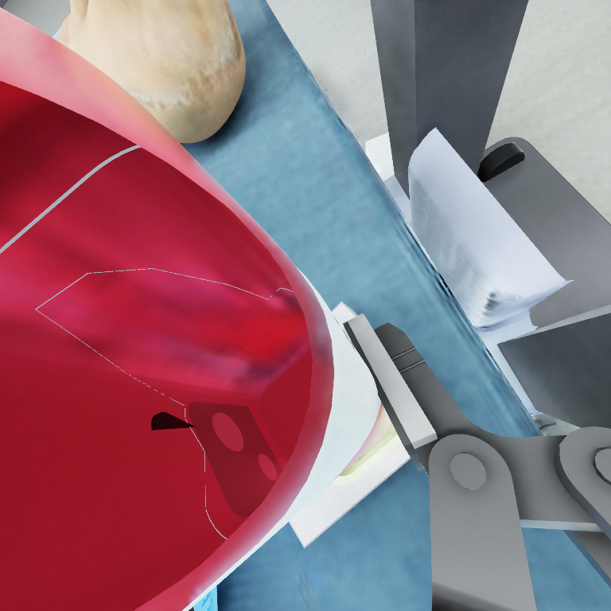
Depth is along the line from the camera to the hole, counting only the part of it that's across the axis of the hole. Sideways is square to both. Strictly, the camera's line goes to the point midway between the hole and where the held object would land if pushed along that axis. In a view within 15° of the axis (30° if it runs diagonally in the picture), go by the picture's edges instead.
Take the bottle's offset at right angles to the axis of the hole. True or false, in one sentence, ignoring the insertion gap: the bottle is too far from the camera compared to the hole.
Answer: True, it is too far from the camera.
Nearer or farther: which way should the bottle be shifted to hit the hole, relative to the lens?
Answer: Nearer
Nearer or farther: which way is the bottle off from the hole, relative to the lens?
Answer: Farther
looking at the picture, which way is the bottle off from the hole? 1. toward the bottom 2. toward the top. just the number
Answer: 2
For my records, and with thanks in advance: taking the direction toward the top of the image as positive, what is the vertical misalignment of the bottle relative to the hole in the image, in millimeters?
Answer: +2.5 mm
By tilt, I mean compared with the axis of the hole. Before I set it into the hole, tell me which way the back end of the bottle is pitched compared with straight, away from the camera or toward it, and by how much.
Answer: Toward the camera by 8°
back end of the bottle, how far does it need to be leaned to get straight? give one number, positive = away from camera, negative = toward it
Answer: +8°
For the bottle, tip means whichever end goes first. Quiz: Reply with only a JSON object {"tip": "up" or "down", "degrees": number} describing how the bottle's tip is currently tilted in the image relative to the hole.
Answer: {"tip": "down", "degrees": 7}
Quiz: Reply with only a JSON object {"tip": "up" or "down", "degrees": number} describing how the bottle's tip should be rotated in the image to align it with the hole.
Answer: {"tip": "up", "degrees": 7}
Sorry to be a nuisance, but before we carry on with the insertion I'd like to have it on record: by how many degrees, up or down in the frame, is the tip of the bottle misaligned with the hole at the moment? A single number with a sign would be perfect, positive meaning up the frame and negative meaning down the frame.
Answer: -7°
